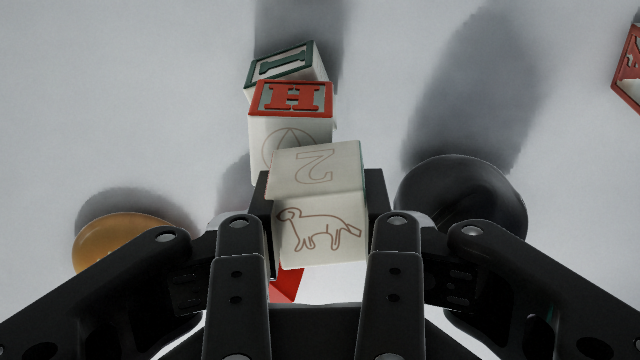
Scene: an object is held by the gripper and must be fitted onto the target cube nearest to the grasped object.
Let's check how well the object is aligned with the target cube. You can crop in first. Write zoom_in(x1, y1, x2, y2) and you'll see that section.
zoom_in(200, 60, 470, 330)
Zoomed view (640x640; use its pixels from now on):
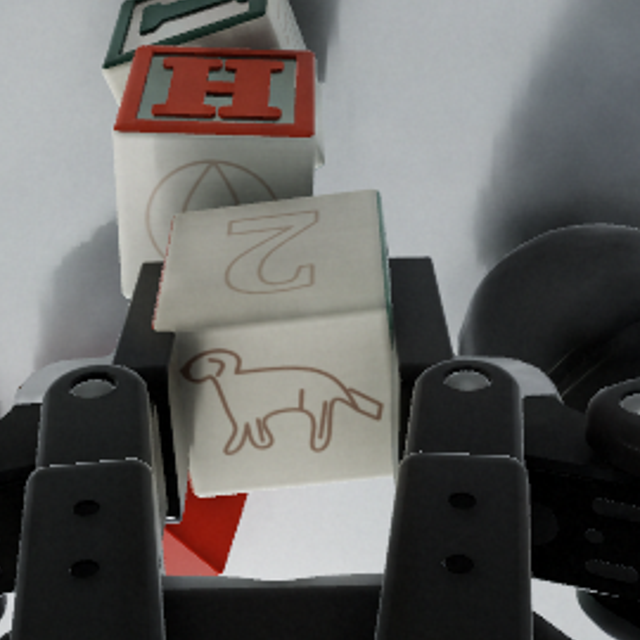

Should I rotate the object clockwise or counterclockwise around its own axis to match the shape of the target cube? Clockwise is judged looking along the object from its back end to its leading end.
clockwise

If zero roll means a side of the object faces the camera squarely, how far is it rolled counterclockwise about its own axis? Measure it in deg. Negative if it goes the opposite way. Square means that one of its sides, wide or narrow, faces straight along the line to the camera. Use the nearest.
10

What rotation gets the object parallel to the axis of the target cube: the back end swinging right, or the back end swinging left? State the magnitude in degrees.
0°

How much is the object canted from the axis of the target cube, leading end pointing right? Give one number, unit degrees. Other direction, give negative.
0

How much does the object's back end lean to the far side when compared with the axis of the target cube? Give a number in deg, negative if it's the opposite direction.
-1

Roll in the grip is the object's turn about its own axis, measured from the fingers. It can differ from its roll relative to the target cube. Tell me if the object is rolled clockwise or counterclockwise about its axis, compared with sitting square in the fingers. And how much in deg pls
counterclockwise, 7°

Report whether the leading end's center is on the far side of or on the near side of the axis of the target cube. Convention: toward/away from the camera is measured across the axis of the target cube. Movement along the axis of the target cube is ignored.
far side

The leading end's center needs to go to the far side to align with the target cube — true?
no

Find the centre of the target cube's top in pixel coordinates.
[214, 222]

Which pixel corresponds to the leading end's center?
[289, 281]

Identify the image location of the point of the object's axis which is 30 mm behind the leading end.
[286, 404]

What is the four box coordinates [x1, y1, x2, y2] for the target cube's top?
[110, 128, 316, 308]

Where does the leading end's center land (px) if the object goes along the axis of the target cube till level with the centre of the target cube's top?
[290, 267]

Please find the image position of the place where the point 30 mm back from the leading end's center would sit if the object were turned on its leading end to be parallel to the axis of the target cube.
[287, 409]

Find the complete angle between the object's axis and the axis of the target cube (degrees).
2°
